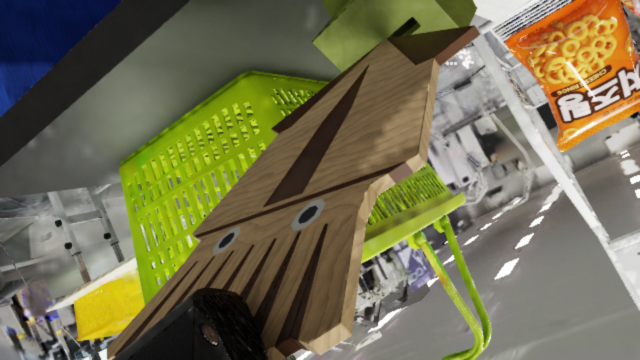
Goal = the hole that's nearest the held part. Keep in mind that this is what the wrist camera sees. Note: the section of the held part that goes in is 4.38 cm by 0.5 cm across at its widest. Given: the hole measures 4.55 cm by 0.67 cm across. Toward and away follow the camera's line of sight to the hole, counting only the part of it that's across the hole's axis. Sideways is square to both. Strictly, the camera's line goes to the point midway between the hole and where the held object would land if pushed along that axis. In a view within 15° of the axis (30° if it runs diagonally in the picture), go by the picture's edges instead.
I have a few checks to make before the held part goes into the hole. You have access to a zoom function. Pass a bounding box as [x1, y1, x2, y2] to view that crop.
[180, 0, 540, 360]
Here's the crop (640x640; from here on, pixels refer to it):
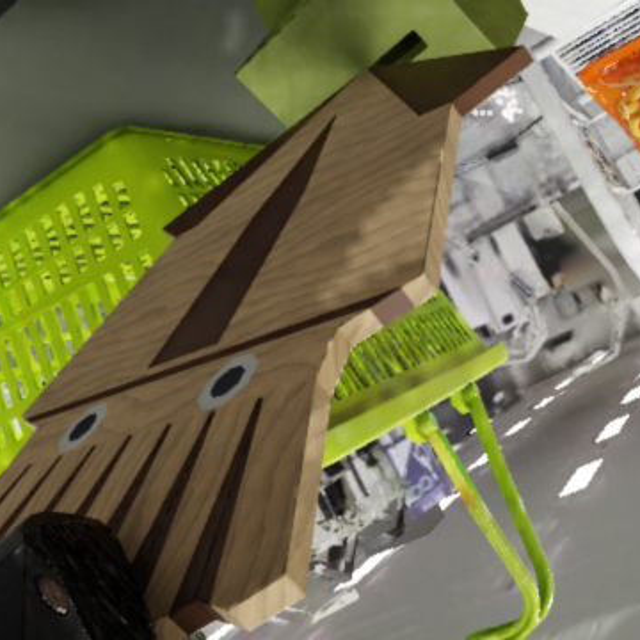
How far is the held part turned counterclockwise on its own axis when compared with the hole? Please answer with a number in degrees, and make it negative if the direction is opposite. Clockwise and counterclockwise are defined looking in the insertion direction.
-10
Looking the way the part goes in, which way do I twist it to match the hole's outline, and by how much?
Counterclockwise, 10°
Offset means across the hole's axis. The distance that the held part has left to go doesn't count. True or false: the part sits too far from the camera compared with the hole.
False
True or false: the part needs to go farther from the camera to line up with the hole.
True
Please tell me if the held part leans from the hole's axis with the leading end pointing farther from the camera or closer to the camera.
closer
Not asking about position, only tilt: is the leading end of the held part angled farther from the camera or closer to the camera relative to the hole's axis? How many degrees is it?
closer, 2 degrees
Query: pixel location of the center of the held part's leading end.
(370, 74)
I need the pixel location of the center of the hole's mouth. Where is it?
(368, 82)
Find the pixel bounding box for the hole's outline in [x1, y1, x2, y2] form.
[313, 29, 428, 129]
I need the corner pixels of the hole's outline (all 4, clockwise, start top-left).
(313, 114), (413, 29), (428, 46), (328, 129)
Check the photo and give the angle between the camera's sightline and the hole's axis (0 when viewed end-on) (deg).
33 degrees
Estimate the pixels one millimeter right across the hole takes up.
3.3
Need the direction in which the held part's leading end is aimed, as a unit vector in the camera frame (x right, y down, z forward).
[0.39, -0.66, 0.64]
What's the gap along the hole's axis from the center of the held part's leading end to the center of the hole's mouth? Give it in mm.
2 mm
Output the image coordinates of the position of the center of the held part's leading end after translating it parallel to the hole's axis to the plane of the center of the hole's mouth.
(372, 71)
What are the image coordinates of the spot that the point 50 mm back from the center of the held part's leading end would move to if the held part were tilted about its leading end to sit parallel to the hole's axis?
(313, 163)
